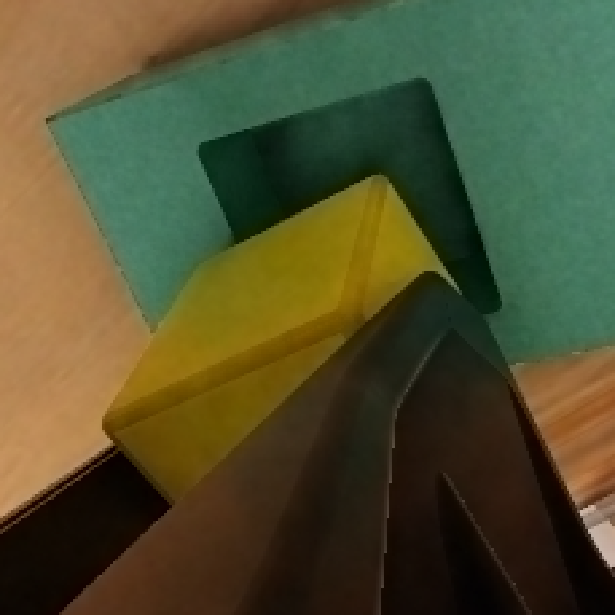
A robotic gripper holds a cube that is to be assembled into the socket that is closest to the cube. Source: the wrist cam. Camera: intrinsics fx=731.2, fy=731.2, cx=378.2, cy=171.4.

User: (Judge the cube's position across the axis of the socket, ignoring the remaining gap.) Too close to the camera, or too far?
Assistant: Too far.

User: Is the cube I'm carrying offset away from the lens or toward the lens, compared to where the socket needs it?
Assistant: It's offset away from the lens.

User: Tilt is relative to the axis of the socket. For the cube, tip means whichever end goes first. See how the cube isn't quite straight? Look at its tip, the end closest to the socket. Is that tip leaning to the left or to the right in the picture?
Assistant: Left

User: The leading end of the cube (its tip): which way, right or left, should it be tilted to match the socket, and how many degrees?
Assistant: Right, 3.7°

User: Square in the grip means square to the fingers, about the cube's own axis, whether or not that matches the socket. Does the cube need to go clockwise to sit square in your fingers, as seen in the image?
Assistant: No

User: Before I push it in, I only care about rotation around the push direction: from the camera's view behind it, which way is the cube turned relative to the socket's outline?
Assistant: Counterclockwise

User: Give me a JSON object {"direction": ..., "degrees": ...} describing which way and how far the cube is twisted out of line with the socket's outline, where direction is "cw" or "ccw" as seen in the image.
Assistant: {"direction": "ccw", "degrees": 11.6}

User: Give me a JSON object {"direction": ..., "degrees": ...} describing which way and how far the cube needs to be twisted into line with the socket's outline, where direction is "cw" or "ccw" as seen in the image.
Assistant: {"direction": "cw", "degrees": 11.6}

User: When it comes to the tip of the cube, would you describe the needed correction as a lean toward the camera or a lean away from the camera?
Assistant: Away

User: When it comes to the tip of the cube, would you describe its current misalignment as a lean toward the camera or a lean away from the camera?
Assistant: Toward

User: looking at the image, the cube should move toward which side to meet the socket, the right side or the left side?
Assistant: the left side

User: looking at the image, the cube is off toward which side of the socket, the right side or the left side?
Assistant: the right side
